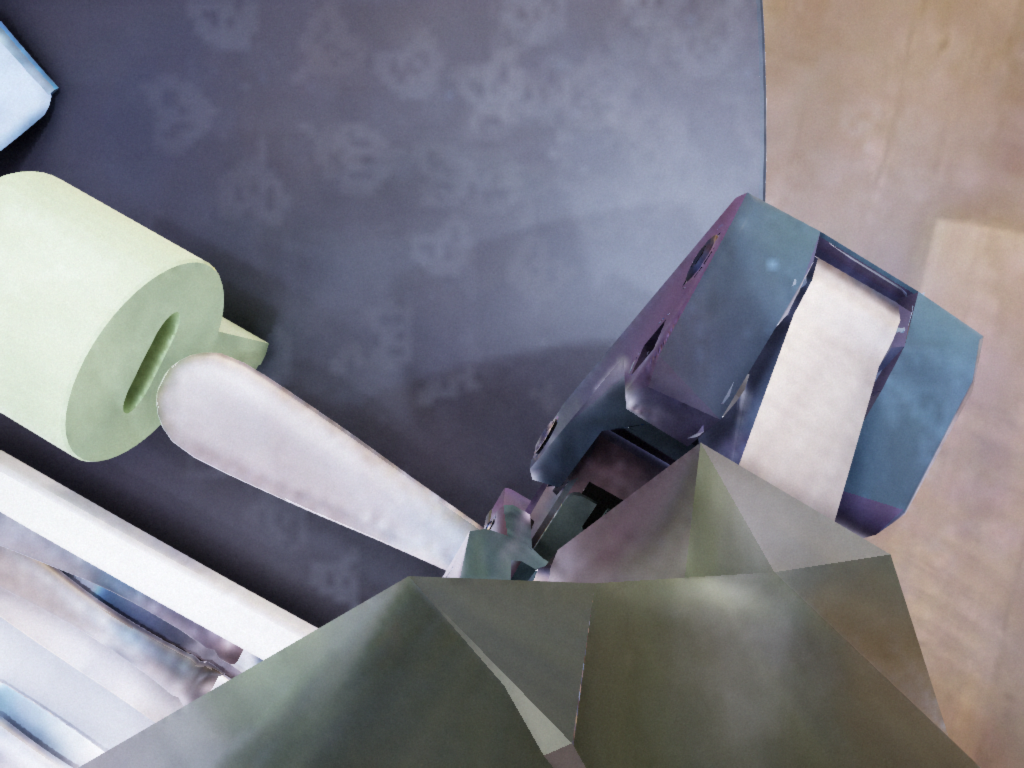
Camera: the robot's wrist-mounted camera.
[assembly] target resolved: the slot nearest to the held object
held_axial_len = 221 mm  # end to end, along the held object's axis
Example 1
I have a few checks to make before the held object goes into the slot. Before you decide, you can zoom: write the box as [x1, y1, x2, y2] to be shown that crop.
[0, 130, 470, 600]
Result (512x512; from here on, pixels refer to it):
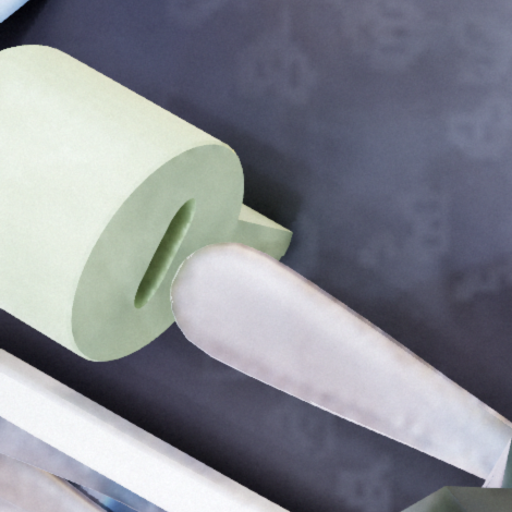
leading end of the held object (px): [177, 270]
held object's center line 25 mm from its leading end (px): [300, 340]
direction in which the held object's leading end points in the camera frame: [-0.87, -0.50, -0.04]
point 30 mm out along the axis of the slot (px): [302, 333]

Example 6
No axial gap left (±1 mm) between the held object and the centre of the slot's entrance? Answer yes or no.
no
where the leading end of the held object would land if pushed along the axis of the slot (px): [149, 254]
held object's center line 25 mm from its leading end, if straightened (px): [295, 339]

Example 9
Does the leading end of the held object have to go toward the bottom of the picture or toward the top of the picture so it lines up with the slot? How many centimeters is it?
0.15 cm up

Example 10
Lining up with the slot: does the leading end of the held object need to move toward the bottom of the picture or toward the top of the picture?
up

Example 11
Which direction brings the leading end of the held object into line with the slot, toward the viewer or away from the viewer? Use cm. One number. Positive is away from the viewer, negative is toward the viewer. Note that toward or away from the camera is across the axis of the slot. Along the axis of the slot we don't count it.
0.48

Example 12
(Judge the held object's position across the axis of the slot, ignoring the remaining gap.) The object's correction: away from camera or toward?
Away from the camera.

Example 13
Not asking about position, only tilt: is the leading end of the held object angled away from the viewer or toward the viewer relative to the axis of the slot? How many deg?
9° toward

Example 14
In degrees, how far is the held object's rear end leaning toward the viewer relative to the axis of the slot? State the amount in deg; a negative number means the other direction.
-9
